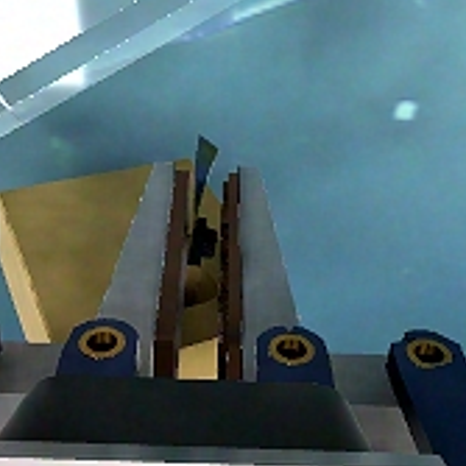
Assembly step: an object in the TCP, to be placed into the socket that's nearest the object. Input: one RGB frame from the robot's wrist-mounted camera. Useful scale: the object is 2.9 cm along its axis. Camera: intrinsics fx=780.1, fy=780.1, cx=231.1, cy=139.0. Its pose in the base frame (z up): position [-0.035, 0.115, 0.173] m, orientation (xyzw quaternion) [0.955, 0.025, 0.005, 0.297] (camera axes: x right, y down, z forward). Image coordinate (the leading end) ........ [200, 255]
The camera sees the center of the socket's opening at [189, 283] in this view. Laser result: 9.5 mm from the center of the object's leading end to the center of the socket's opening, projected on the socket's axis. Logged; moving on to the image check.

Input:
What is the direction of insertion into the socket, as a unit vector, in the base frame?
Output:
[-0.08, -1.00, 0.00]
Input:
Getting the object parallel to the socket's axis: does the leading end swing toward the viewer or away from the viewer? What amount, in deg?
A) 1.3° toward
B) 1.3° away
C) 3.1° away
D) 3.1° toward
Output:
C
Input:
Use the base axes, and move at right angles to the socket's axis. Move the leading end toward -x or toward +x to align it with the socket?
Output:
-x
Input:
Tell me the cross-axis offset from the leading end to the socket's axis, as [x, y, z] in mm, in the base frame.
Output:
[-1.5, 0.1, -1.0]
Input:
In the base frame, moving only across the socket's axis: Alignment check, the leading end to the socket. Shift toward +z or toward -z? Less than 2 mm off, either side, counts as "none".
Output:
none
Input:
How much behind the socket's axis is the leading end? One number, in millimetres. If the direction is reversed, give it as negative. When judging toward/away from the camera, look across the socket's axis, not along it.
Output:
-1
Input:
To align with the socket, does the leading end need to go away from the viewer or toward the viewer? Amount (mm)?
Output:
Away, 1 mm
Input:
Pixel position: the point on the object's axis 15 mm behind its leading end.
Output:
[209, 199]
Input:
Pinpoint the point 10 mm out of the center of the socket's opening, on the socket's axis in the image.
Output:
[193, 250]
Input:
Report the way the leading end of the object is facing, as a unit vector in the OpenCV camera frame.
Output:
[-0.15, 0.84, 0.52]
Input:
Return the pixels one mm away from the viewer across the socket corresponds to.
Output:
3.2
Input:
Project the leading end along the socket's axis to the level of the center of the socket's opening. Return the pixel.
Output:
[195, 287]
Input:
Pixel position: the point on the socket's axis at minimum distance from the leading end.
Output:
[193, 251]
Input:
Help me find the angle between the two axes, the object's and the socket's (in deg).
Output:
3.2°
